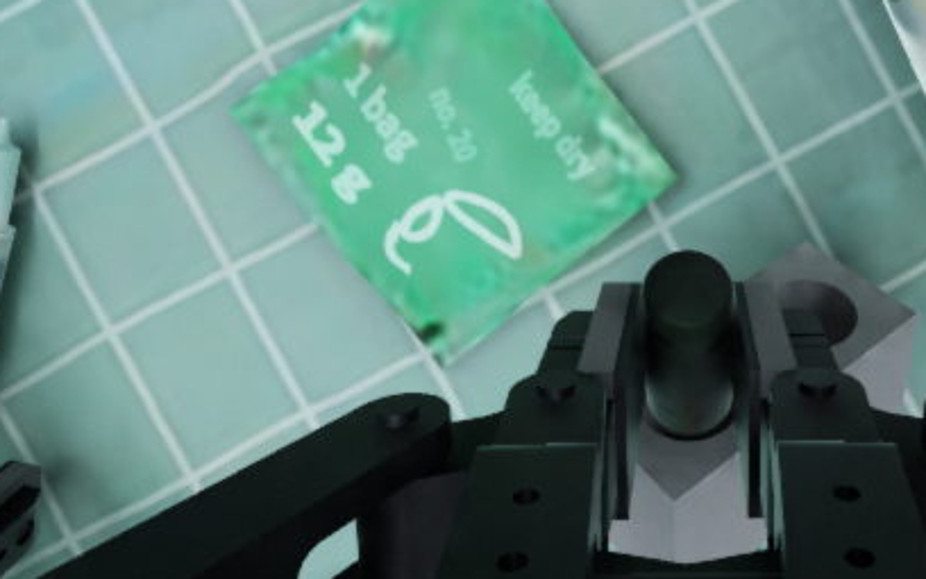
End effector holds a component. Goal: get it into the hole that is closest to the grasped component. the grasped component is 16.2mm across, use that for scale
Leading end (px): [689, 392]
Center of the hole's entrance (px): [689, 396]
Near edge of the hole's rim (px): [689, 441]
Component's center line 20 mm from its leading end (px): [688, 347]
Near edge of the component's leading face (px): [690, 435]
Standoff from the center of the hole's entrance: 13.2 mm
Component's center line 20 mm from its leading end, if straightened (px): [688, 315]
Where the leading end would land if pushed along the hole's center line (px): [690, 437]
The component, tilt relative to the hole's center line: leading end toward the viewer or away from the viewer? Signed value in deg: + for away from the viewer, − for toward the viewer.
19
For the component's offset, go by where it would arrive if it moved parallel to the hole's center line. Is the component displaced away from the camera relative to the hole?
No
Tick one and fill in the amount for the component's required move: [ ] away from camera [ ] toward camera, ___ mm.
Away from camera, 10.1 mm
